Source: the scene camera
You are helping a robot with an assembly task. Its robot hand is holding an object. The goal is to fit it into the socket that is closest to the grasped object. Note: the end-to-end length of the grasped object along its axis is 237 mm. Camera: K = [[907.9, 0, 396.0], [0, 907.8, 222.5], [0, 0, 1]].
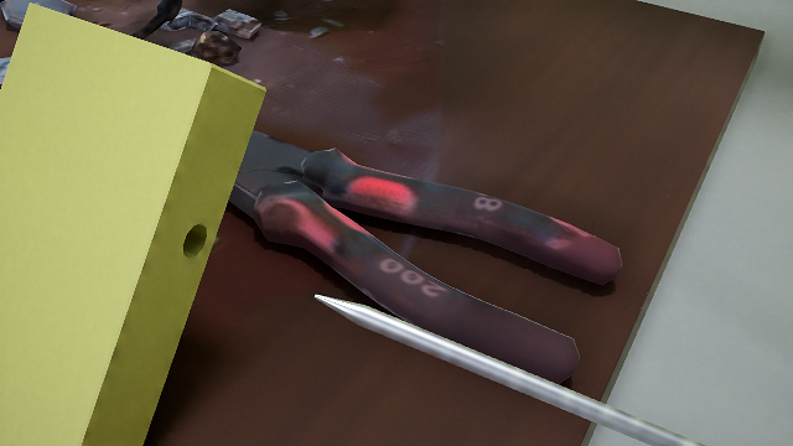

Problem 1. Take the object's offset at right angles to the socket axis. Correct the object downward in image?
No

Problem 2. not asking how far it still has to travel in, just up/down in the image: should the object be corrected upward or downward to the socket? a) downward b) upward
b

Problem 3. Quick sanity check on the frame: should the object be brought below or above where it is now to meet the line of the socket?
Above

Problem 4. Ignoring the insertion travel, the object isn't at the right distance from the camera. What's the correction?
Bring it closer to the camera.

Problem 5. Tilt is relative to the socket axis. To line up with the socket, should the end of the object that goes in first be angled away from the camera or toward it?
away

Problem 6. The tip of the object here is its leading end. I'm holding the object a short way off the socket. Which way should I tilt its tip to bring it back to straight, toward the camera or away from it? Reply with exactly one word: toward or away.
away

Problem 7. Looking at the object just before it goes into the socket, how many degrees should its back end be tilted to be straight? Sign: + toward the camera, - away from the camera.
+20.9°
